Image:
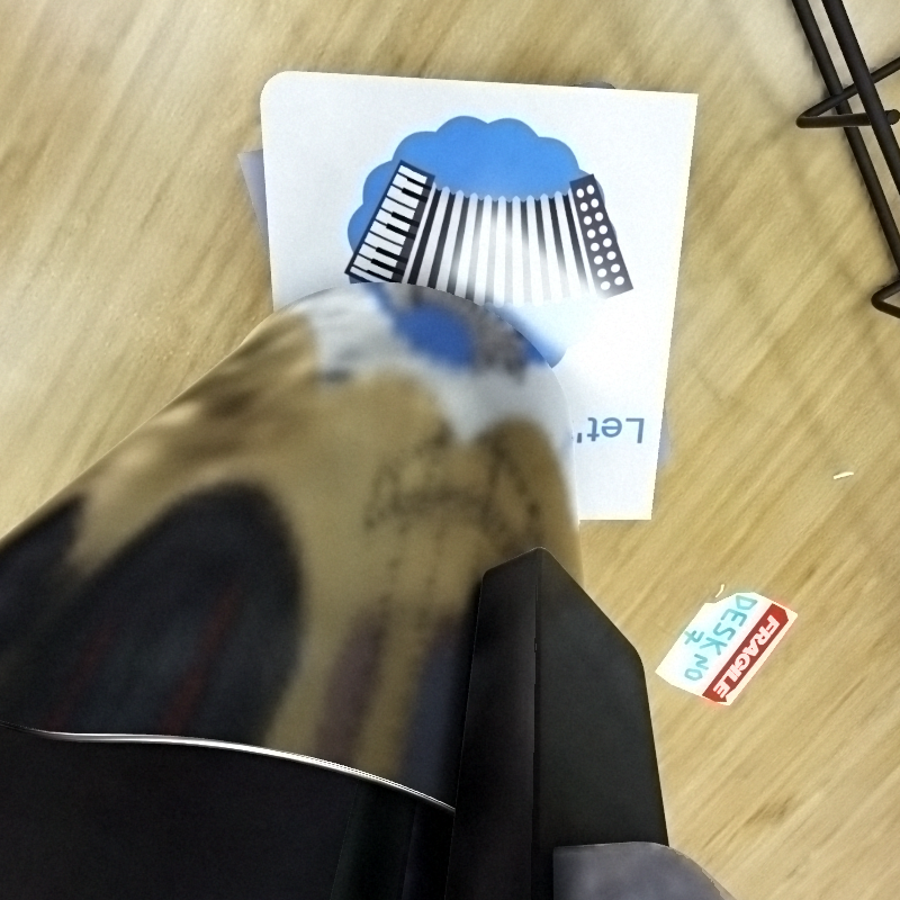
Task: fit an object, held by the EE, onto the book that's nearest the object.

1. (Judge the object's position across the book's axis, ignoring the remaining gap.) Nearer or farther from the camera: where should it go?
nearer
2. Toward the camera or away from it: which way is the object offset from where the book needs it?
Away
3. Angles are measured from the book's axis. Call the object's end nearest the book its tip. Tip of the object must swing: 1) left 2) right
1
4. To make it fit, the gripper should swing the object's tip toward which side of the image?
Left
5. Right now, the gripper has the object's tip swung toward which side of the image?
Right
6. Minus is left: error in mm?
-14.9 mm
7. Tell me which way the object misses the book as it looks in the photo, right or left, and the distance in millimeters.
Left, 14.9 millimeters
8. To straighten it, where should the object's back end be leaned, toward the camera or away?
It should be leaned toward the camera.
